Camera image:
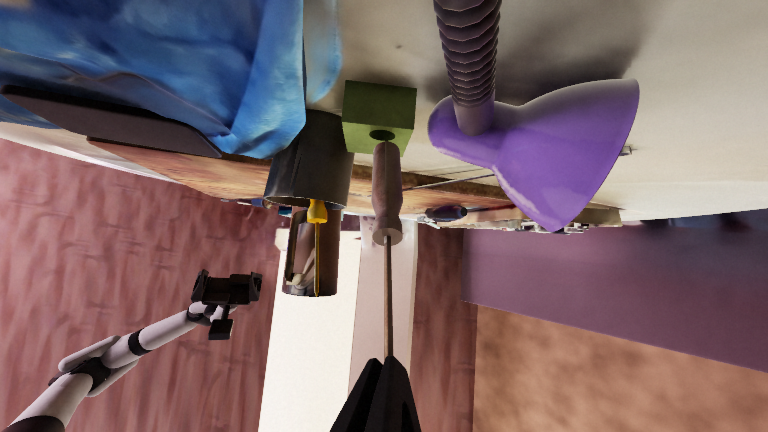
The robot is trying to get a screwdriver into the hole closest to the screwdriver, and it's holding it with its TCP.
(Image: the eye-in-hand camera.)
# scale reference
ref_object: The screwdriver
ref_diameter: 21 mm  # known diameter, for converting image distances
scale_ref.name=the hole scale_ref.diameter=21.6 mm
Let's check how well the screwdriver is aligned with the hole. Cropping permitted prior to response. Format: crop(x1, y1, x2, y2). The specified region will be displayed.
crop(310, 80, 460, 230)
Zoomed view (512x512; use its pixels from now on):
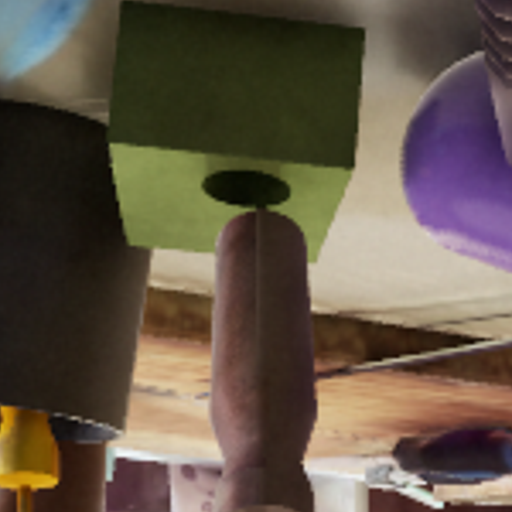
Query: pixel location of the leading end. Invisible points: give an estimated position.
[261, 238]
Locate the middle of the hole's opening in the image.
[246, 189]
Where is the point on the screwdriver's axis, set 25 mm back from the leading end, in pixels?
[262, 306]
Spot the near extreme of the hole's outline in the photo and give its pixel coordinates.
[248, 170]
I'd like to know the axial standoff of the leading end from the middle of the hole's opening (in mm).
12
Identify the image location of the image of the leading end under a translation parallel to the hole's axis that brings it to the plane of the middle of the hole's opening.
[265, 187]
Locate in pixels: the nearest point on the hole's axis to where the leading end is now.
[242, 240]
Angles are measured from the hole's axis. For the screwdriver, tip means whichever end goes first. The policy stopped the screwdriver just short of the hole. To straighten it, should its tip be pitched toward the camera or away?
Its tip should be pitched toward the camera.
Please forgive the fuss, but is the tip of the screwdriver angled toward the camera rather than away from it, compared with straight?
No
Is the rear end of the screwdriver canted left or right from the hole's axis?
right
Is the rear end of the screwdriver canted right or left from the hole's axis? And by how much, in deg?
3° right
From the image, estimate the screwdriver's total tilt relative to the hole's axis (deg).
35
